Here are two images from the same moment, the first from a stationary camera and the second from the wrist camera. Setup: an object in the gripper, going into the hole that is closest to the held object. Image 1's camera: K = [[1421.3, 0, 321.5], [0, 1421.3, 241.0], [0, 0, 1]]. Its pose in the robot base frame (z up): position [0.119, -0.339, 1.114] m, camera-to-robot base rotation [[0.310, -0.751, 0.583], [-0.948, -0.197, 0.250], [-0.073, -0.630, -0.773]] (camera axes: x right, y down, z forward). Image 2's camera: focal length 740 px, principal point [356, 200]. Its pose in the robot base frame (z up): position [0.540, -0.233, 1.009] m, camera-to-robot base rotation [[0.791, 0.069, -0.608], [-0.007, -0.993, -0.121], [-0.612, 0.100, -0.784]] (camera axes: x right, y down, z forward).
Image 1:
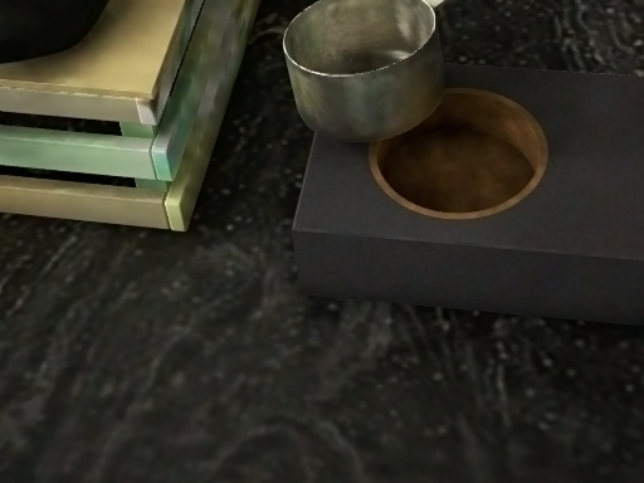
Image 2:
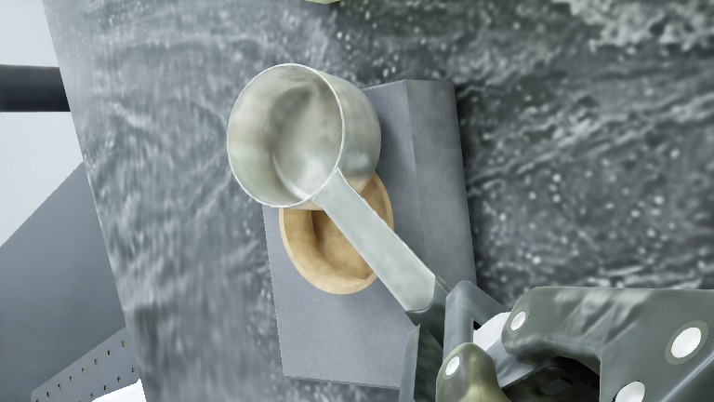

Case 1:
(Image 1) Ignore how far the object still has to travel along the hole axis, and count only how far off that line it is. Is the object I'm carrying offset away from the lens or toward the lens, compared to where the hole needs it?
It's offset away from the lens.

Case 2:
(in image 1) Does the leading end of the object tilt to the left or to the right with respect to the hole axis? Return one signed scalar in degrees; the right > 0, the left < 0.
+6

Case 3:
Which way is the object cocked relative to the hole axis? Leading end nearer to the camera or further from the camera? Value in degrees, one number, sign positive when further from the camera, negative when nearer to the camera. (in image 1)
-9

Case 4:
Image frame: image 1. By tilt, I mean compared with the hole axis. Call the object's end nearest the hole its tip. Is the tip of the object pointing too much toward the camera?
Yes
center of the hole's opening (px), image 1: [457, 150]
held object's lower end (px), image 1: [372, 100]
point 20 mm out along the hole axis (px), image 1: [457, 100]
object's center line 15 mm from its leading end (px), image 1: [363, 57]
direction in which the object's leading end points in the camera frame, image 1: [0.18, 0.74, 0.65]
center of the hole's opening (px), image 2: [332, 220]
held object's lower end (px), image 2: [326, 144]
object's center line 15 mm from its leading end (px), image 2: [299, 138]
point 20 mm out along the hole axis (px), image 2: [292, 228]
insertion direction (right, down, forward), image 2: [0.61, -0.10, 0.78]
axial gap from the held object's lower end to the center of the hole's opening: 8.6 mm
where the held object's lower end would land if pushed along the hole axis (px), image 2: [343, 143]
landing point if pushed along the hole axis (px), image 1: [373, 121]

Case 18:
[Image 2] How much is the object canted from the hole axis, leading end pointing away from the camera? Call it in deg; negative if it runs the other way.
+8

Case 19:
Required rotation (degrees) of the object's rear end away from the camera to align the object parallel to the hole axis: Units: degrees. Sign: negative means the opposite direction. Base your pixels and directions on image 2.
+8

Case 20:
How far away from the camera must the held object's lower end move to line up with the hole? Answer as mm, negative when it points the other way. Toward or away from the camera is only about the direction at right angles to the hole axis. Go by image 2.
+8.9

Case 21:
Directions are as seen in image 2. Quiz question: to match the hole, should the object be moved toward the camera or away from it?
Away from it
